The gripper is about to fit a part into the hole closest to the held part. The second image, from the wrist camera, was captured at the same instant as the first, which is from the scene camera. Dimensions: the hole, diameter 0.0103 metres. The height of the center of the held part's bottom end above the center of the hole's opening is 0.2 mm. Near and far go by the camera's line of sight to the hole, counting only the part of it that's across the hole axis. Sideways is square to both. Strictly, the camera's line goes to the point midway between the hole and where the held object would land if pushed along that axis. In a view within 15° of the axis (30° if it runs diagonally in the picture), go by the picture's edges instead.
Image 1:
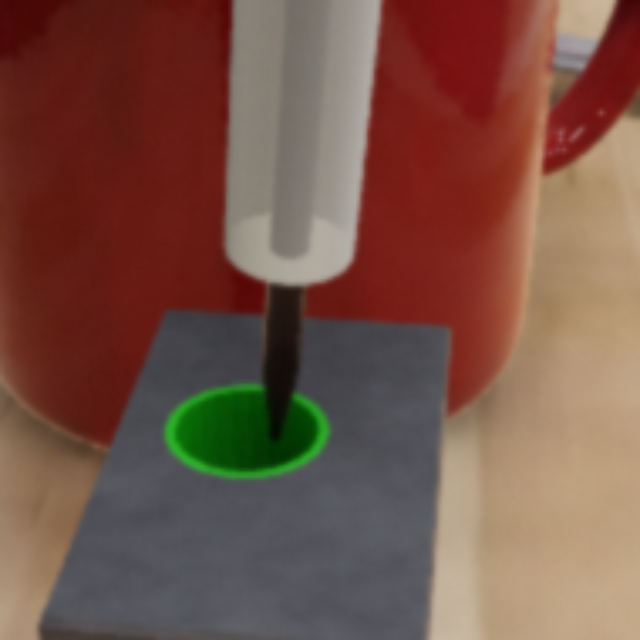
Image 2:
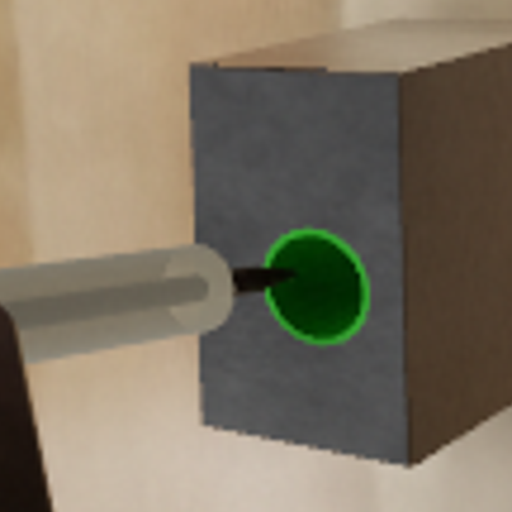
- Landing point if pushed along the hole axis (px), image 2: (294, 273)
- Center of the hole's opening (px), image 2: (315, 287)
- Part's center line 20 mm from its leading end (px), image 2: (171, 291)
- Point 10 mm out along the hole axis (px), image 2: (264, 308)
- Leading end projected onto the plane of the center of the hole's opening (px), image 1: (275, 440)
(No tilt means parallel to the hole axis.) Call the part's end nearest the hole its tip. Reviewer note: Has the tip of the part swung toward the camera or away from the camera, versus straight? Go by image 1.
The tip has swung 7° away from the camera.
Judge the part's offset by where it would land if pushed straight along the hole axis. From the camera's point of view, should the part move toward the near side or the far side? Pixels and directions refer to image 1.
Toward the far side.
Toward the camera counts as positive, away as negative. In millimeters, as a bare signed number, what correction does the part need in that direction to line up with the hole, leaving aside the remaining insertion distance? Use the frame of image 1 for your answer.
-1.5
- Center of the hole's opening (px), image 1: (246, 429)
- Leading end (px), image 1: (275, 438)
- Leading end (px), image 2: (293, 273)
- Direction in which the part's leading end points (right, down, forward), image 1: [-0.05, 0.74, 0.67]
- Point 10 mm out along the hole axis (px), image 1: (243, 306)
